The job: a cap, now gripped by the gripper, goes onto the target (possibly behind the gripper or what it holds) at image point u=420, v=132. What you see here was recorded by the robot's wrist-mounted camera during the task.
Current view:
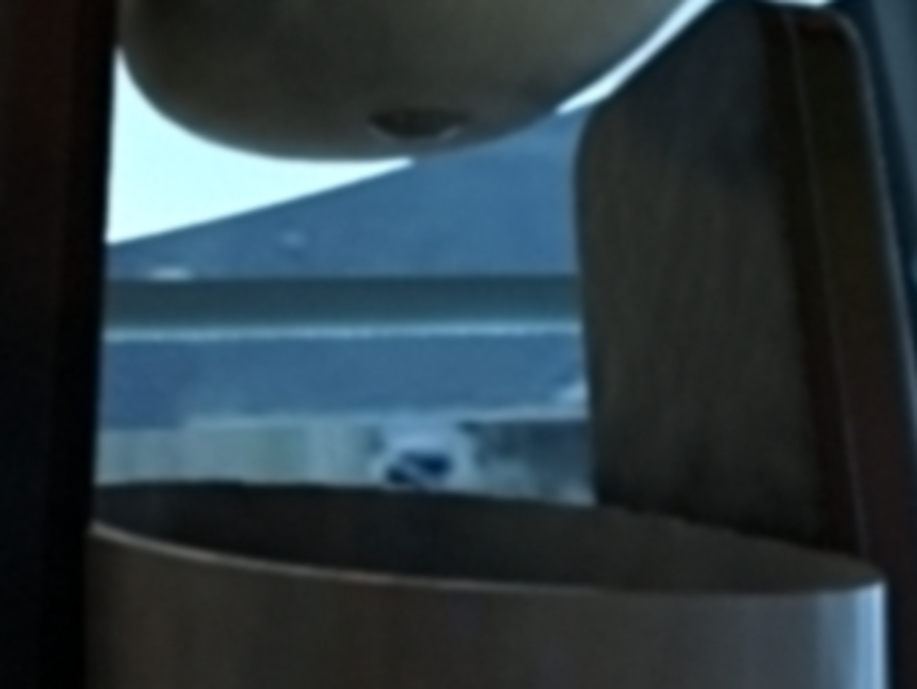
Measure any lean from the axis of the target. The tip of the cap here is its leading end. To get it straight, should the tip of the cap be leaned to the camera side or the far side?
Lean it 10.5° to the far side.

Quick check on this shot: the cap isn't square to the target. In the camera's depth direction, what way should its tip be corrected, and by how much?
Away from the camera, 10.5°

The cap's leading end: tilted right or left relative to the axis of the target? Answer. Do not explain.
Right

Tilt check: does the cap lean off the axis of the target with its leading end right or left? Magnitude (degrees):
Right, 7.9°

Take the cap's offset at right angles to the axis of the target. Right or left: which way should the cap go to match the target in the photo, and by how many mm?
Right, 2 mm

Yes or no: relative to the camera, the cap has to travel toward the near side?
No

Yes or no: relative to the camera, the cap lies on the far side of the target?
No

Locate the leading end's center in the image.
(417, 523)

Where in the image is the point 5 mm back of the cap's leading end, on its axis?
(413, 648)

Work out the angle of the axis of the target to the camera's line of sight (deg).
73.3°

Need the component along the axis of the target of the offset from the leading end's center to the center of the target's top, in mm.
18 mm

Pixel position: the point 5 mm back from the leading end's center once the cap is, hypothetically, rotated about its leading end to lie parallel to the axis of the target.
(429, 649)

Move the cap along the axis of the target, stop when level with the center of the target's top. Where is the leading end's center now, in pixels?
(378, 121)
